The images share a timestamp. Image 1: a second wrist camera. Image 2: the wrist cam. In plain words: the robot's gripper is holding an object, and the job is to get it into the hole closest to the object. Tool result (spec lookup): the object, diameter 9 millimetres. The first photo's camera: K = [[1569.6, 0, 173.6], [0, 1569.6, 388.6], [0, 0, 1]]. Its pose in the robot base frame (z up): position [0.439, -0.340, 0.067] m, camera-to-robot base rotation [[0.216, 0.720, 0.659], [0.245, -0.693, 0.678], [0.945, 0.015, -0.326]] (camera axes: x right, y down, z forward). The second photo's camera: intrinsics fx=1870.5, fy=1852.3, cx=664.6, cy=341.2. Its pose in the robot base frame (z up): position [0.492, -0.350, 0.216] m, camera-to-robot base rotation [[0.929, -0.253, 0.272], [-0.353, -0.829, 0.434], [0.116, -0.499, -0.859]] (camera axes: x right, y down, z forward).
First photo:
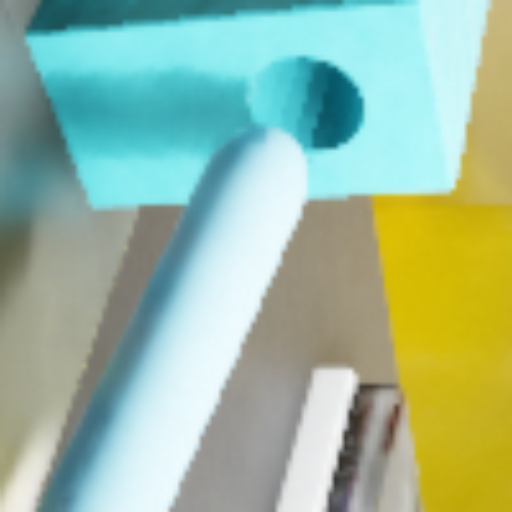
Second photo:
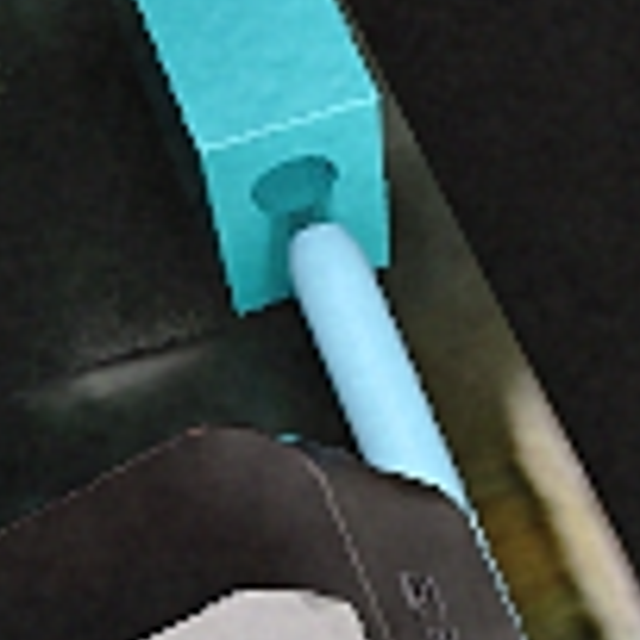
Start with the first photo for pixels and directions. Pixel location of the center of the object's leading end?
(267, 155)
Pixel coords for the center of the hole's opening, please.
(306, 105)
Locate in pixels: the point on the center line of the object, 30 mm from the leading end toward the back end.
(148, 410)
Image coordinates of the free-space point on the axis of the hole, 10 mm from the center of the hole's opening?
(285, 178)
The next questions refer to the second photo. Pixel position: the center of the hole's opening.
(294, 184)
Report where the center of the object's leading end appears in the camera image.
(316, 239)
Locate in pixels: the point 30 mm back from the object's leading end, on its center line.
(408, 463)
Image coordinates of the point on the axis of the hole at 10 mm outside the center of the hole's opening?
(323, 251)
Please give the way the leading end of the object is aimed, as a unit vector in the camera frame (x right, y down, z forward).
[-0.40, -0.86, 0.31]
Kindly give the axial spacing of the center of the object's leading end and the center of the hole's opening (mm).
7 mm
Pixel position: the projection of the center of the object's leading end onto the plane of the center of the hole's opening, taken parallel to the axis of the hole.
(297, 195)
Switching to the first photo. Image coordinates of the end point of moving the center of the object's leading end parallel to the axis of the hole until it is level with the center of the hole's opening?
(282, 107)
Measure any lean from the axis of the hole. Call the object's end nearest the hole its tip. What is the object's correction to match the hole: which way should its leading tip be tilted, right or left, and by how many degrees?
Left, 6 degrees
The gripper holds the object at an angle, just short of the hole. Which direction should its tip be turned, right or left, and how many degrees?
Left, 6 degrees
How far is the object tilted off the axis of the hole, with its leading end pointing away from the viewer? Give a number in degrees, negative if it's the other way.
-3
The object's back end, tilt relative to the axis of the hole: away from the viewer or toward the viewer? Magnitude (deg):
away, 3°
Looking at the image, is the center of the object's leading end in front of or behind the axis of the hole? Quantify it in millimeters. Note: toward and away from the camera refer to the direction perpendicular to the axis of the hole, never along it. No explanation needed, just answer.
behind, 1 mm
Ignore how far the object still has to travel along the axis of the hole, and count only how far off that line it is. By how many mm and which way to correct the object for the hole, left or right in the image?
2 mm right
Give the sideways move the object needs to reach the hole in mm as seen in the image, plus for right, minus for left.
+2 mm
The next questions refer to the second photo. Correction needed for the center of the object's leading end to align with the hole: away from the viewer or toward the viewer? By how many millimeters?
toward, 2 mm
